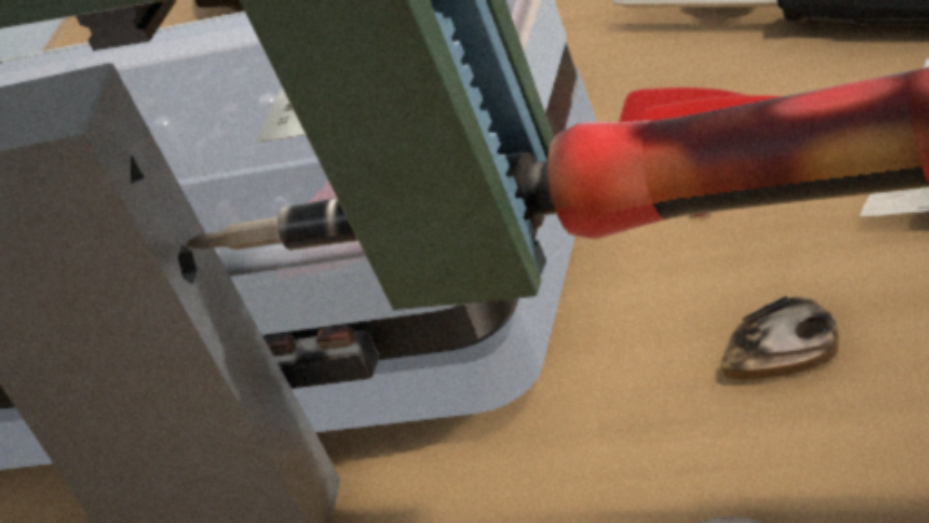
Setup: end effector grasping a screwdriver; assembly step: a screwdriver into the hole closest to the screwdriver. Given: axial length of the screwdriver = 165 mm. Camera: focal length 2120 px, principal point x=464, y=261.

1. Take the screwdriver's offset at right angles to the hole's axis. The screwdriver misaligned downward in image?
No

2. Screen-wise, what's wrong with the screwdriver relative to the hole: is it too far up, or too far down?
It's too far up on the screen.

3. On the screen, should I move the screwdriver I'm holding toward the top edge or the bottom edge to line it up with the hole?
bottom

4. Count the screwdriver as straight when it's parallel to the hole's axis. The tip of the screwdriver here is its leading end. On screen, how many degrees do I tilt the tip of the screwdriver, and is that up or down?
1.5°, down

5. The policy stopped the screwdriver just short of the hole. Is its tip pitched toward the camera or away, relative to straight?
Its tip is pitched away from the camera.

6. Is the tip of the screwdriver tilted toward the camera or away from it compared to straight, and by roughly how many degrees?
Away from the camera, 5.1°
